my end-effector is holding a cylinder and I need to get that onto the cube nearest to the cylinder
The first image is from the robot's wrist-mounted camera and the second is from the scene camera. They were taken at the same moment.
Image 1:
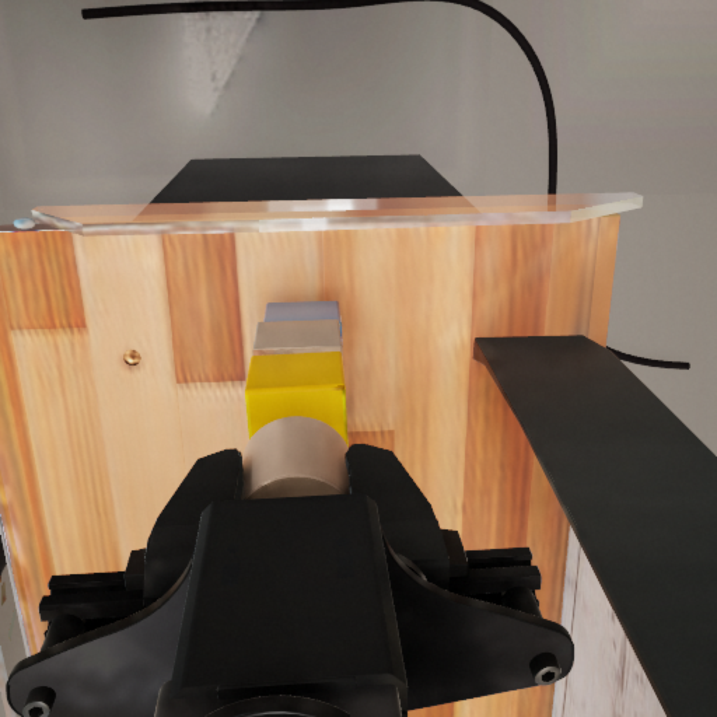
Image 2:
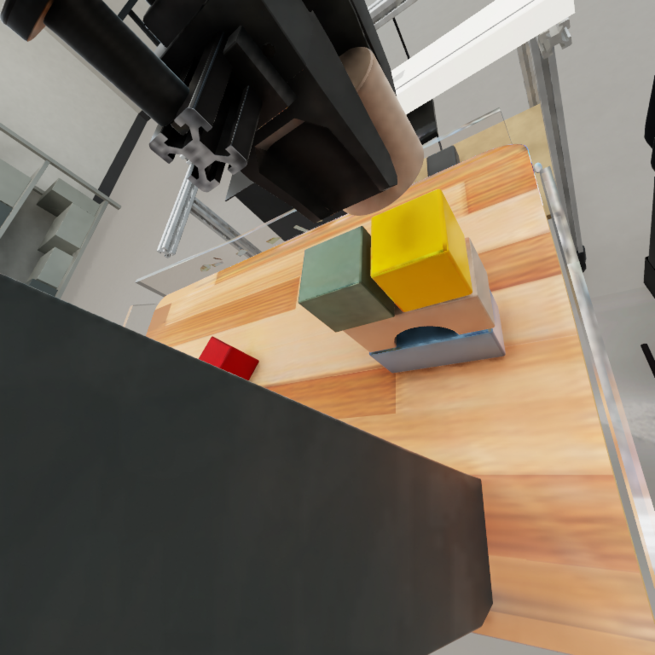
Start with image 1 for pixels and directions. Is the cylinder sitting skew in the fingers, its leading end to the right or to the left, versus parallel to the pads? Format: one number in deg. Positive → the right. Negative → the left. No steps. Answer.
0
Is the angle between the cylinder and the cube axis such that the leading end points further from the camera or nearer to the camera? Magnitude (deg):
nearer, 1 degree
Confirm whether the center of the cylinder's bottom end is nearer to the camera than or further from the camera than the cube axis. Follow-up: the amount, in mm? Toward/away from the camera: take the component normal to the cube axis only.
nearer, 3.2 mm
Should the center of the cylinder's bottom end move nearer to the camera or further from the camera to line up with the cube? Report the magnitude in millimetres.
further, 3.2 mm
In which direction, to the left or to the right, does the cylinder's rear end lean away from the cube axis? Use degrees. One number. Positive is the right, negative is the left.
1
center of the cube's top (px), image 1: [298, 431]
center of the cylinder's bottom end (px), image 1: [296, 463]
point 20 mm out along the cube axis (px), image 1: [297, 465]
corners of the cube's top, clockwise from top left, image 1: [243, 391], [346, 385], [349, 470], [251, 476]
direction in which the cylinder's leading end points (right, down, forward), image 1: [-0.07, -0.38, 0.92]
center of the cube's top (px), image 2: [404, 231]
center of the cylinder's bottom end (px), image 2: [379, 177]
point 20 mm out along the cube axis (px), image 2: [377, 193]
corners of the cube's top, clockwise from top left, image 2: [369, 216], [439, 185], [447, 250], [368, 277]
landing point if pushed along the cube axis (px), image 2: [412, 228]
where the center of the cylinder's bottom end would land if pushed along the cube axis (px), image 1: [297, 422]
